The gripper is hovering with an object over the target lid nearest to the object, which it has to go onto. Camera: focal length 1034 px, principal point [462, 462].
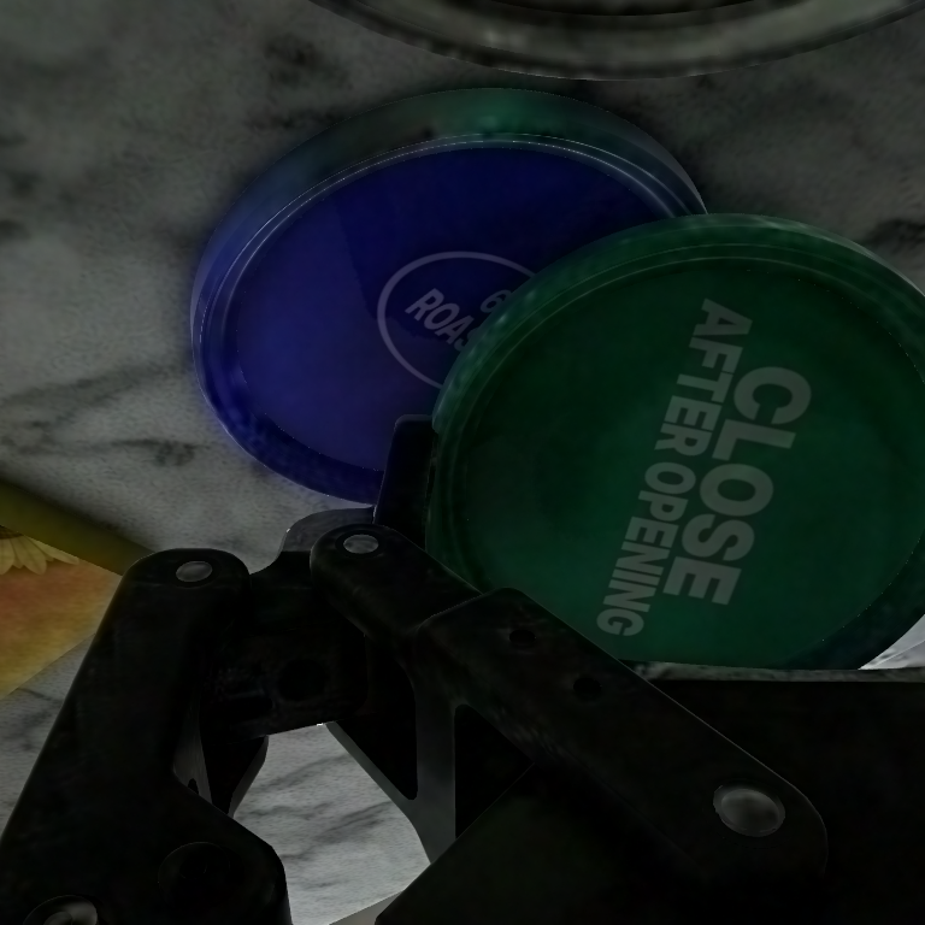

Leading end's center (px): [694, 482]
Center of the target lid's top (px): [466, 355]
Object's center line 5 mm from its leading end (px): [700, 498]
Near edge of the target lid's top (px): [377, 144]
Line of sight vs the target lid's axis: 47.1°
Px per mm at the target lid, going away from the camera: 4.2
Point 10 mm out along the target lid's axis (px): [477, 400]
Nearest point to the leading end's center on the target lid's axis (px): [494, 471]
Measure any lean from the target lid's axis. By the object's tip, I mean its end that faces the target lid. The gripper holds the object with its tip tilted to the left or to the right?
The tip is tilted to the right.
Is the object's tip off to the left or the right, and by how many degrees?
The right, 3.5°
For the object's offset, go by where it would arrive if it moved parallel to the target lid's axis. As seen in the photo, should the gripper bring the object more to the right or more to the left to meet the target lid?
It should bring it more to the left.
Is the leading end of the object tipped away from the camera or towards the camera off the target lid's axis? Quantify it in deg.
Away, 25.6°
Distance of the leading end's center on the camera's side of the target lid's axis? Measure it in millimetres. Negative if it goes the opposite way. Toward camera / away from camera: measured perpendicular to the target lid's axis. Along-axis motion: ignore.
-19
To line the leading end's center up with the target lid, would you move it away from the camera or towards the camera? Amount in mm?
Towards, 19 mm
